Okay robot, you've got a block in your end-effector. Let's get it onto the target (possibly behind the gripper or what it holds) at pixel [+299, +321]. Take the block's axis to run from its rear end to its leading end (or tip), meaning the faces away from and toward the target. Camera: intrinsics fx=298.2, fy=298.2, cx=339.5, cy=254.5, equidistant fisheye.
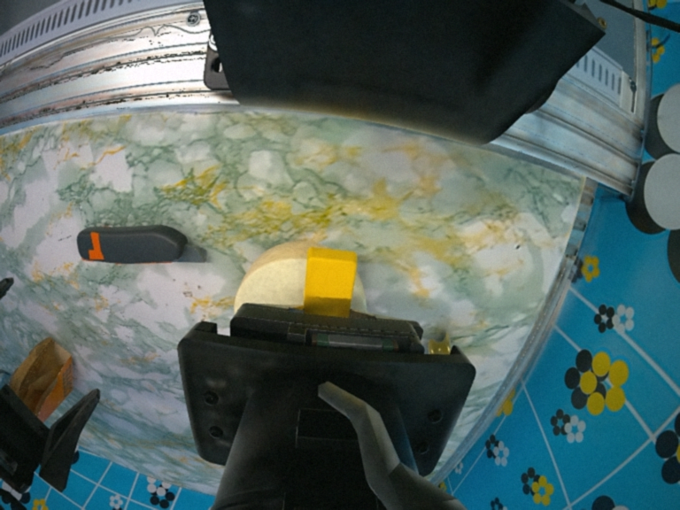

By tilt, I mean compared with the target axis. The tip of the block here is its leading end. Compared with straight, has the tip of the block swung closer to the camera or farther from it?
farther
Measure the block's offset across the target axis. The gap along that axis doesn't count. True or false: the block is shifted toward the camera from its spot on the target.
True
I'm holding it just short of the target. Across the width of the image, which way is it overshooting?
To the right.
